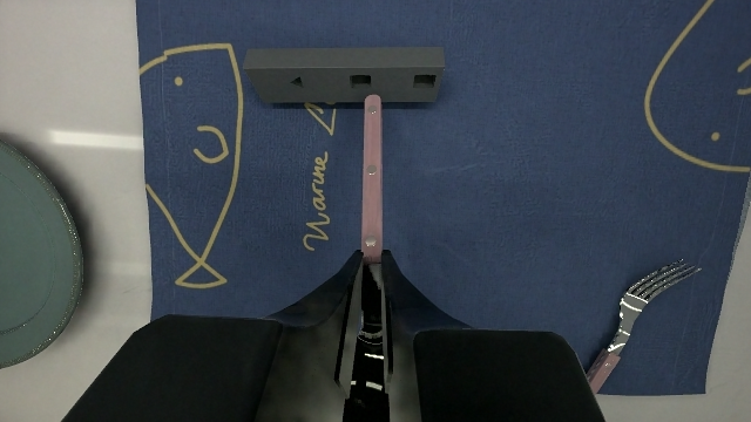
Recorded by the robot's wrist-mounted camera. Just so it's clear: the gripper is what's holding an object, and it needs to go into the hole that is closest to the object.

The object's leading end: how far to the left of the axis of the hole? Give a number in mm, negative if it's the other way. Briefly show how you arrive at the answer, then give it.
Leading end at (373, 98), hole at (360, 82)
Gap along the axis ≈ 14.3 mm
Pushed straight in, it lands at (373, 82)
Its miss has a component of 13.2 px to the right
Scale that way ≈ 1.36 px/mm
Offset = 13.2 / 1.36 = 9.7 mm
Final answer: -9.7

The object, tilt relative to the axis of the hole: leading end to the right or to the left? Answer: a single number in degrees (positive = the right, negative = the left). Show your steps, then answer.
Leading end at (373, 98)
50 mm back along its center line: (372, 159)
If it were straight, that would be at (371, 158)
The difference has a component of 0.9 px to the right
At about 1.54 px/mm, that's 0.9 / 1.54 = 0.6 mm
Its back end leans asin(0.6 / 50) = 1° that way, so its leading end points to the left
Final answer: -1

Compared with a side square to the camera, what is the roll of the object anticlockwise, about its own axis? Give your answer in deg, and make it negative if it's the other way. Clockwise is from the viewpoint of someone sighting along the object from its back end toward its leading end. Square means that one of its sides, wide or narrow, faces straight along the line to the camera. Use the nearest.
8

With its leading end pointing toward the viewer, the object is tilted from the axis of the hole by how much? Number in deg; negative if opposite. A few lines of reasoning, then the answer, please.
Leading end at (373, 98)
50 mm back along its center line: (372, 159)
If it were straight, that would be at (371, 158)
The difference has a component of 1.4 px away from the viewer
At about 0.83 px/mm, that's 1.4 / 0.83 = 1.7 mm
Its back end leans asin(1.7 / 50) = 2° that way, so its leading end points toward the viewer
Final answer: 2

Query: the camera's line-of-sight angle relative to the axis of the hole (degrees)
42

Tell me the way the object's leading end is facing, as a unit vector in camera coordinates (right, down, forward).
[0.01, -0.95, 0.31]

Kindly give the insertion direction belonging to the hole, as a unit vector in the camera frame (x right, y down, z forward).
[0.02, -0.94, 0.34]
